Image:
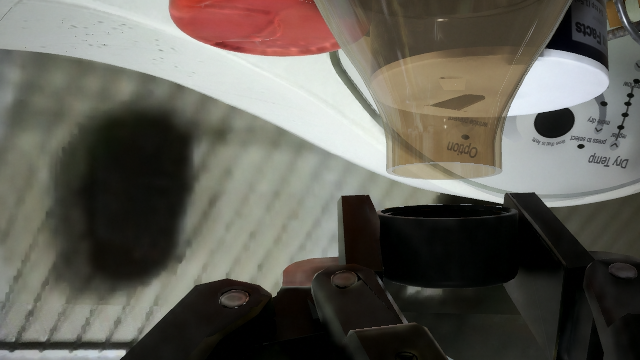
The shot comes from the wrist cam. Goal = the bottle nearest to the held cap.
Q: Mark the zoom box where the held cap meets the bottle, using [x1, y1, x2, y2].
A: [350, 100, 590, 340]
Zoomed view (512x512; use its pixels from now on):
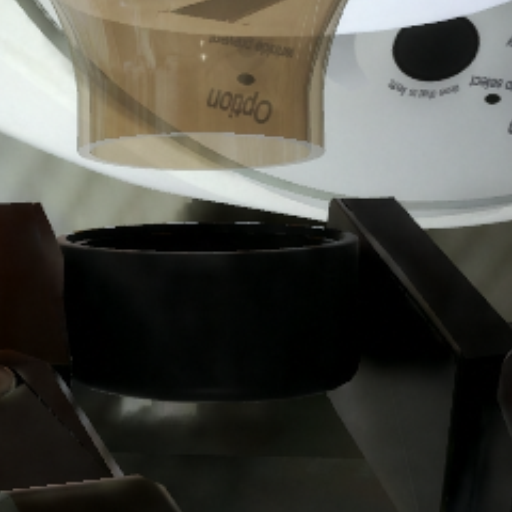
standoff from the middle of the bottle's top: 10 mm
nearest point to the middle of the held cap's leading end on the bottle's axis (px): [198, 246]

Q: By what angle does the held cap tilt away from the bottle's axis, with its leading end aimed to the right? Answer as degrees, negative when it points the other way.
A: -2

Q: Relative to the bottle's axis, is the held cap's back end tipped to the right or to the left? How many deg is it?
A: 2° right
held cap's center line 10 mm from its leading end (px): [205, 335]

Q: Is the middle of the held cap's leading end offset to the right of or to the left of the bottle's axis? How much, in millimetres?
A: 0 mm
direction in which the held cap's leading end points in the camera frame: [-0.03, -1.00, -0.06]

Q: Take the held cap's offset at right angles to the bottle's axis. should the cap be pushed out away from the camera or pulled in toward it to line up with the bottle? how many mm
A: pushed out away from the camera, 11 mm

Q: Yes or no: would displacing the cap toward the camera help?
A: No
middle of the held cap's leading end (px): [203, 236]
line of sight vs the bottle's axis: 81°
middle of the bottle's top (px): [199, 154]
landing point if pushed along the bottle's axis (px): [204, 137]

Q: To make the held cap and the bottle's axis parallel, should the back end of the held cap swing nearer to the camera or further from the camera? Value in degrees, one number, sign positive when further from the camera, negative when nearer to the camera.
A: -12

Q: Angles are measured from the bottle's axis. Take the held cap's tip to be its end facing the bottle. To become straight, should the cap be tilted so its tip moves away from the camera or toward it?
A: It should be tilted so its tip moves away from the camera.
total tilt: 12°
